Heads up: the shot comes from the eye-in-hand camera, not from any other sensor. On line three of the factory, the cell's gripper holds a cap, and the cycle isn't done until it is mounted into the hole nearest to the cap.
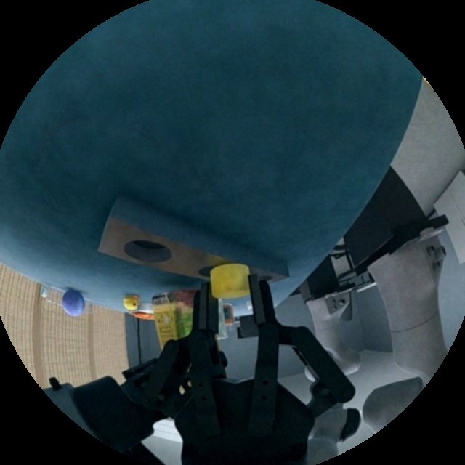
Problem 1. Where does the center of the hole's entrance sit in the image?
(217, 271)

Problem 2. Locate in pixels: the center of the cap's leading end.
(229, 270)

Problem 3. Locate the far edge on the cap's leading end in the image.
(229, 276)

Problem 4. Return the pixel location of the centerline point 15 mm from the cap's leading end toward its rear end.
(231, 289)

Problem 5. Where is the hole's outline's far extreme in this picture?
(218, 277)

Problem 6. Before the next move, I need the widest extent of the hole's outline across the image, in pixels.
39 px

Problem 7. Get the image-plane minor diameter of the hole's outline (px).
12 px

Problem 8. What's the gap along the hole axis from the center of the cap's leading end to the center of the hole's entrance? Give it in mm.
1.4 mm

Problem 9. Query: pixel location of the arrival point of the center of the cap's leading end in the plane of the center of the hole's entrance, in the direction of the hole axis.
(229, 269)

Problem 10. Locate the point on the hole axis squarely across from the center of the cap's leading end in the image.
(217, 273)

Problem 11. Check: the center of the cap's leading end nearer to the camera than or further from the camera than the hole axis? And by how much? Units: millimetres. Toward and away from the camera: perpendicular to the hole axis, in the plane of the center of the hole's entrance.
Can't tell exactly from this view: probably between 11.0 mm nearer and 0.0 mm. A closer look or another angle would help.

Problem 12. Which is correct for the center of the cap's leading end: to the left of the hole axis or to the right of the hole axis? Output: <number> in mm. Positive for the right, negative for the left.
9.6
